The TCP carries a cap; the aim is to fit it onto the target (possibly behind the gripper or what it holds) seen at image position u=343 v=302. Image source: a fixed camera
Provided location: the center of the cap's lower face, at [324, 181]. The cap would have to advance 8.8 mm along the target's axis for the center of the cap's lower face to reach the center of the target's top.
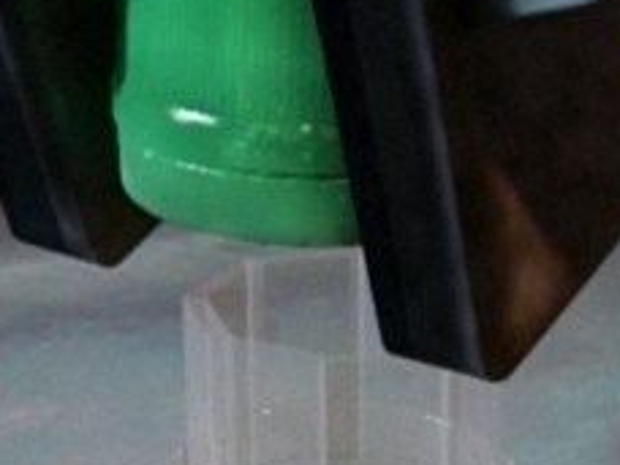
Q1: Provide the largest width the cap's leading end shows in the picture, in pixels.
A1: 401 px

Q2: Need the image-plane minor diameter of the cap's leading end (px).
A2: 126 px

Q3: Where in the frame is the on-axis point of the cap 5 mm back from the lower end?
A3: [325, 104]

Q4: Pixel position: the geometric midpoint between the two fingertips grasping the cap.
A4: [332, 229]

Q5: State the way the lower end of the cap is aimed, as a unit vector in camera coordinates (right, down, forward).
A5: [-0.04, 0.92, 0.38]

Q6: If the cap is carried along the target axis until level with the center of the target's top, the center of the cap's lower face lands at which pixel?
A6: [325, 311]

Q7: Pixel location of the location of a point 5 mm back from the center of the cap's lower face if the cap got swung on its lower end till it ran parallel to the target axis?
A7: [324, 104]

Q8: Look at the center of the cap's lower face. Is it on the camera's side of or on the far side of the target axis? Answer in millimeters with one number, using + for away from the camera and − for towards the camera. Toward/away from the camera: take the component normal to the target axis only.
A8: -1.6

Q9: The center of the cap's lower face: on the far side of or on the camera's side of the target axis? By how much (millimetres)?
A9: camera's side, 1.6 mm

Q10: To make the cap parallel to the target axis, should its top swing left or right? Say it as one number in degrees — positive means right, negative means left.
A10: -1

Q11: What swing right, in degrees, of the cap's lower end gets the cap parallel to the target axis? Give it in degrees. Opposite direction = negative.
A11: 1

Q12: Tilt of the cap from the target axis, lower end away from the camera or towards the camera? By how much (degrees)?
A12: 0°
